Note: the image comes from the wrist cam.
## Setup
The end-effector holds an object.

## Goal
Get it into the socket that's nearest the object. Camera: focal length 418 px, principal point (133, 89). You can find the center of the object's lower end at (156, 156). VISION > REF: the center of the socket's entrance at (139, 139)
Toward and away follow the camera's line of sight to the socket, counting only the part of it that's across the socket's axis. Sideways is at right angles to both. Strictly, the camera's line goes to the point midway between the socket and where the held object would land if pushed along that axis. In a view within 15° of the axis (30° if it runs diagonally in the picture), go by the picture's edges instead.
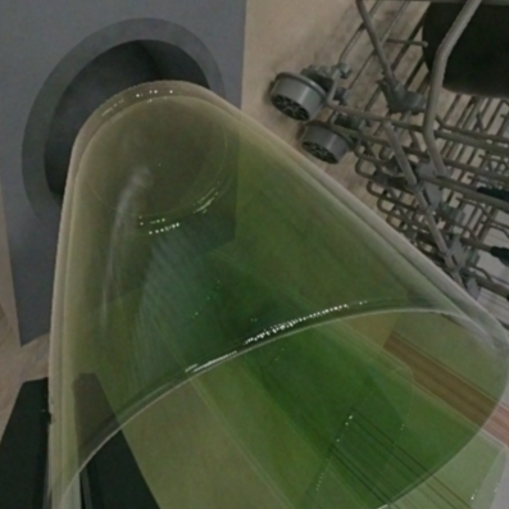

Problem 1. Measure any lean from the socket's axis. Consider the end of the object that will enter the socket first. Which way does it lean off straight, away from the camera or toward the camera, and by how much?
Away from the camera, 11°

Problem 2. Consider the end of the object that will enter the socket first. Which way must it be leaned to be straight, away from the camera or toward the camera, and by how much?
Toward the camera, 11°

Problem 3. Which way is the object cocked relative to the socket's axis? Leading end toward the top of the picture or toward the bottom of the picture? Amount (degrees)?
up, 21°

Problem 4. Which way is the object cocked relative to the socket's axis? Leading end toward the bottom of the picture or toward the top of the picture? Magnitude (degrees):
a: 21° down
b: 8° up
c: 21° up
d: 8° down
c
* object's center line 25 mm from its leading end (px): (177, 203)
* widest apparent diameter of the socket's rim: 205 px
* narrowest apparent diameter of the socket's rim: 157 px
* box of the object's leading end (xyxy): [70, 78, 236, 222]
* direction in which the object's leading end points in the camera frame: [-0.21, -0.43, 0.88]
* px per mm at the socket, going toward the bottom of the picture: 2.6
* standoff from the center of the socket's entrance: 1.23 cm
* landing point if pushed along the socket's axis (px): (137, 145)
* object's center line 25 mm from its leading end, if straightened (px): (204, 184)
